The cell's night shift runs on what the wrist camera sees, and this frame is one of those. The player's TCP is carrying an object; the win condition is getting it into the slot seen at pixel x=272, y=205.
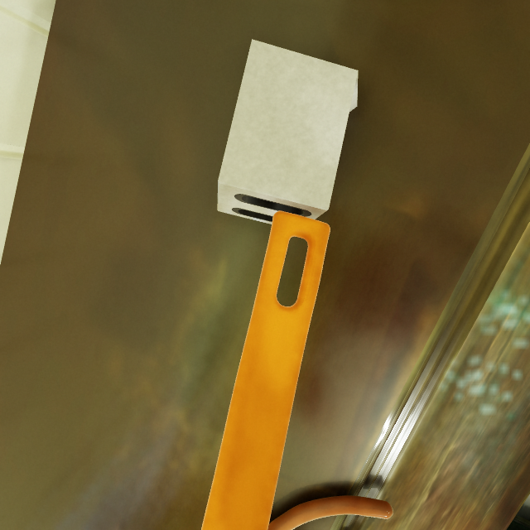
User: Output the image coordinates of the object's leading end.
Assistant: [303, 217]
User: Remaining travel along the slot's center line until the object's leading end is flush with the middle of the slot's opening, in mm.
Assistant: 3.6 mm
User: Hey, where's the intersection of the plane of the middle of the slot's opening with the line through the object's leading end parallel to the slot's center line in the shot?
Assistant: [305, 207]
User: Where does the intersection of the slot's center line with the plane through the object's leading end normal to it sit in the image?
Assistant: [270, 214]
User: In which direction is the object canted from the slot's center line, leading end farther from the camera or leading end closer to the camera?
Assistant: farther
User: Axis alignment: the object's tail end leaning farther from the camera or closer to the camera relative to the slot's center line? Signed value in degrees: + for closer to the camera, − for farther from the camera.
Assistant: 8.0
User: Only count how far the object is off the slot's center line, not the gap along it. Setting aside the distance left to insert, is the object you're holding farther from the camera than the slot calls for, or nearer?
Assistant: Nearer
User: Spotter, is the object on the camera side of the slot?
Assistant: Yes
